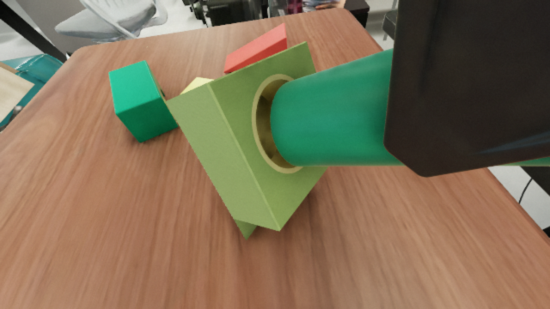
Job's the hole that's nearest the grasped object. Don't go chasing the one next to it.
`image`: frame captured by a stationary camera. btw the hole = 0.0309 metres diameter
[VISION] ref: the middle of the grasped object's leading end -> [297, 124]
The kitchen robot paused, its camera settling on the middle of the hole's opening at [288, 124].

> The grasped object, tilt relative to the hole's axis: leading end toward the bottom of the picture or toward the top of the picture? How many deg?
0°
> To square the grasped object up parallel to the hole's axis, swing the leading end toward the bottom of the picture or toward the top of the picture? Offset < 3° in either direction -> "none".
none
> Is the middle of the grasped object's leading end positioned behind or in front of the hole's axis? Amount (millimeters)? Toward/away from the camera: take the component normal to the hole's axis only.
Behind, 3.1 mm
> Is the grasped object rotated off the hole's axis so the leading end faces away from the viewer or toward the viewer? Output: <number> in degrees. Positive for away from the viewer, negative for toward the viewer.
-1
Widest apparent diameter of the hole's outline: 90 px
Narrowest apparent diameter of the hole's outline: 56 px
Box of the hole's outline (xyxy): [255, 79, 313, 168]
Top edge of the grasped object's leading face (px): [292, 81]
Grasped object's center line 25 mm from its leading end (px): [369, 114]
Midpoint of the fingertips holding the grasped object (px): [410, 116]
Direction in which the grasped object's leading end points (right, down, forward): [-0.74, 0.02, 0.67]
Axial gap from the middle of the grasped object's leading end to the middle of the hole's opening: 1.6 mm
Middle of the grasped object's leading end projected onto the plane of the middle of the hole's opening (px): [294, 125]
